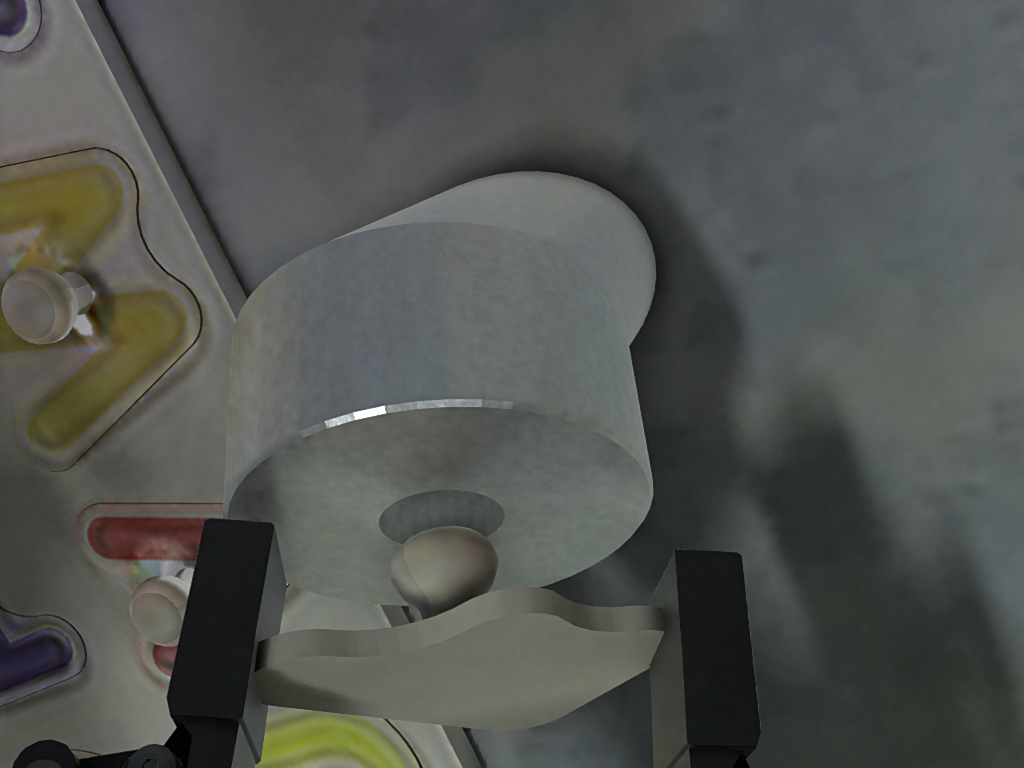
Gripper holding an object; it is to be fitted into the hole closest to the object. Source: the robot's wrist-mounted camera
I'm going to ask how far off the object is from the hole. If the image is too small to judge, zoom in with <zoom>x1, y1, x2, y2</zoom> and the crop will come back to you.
<zoom>220, 390, 510, 680</zoom>
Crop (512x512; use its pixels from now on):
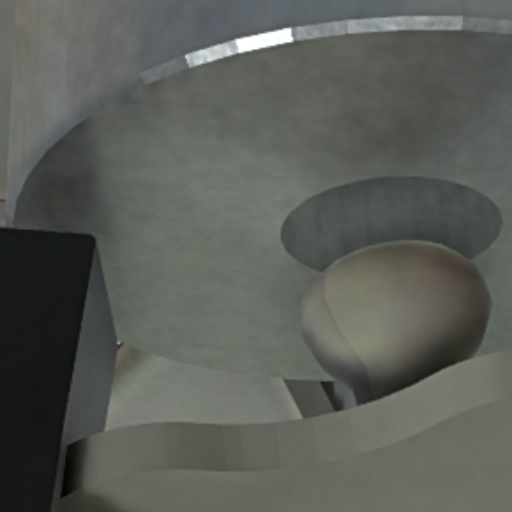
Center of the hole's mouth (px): (391,230)
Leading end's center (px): (388,264)
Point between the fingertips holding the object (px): (444,371)
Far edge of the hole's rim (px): (394,279)
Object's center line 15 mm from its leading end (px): (423,476)
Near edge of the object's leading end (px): (385,225)
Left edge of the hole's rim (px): (280,238)
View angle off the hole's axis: 63°
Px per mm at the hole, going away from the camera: 6.8
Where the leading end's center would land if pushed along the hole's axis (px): (385,216)
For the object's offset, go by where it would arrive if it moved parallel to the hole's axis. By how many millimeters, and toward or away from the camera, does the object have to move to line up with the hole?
2.0 mm away from the camera.
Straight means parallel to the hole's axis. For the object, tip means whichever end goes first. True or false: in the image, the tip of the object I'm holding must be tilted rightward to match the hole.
True
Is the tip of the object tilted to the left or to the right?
The tip is tilted to the left.
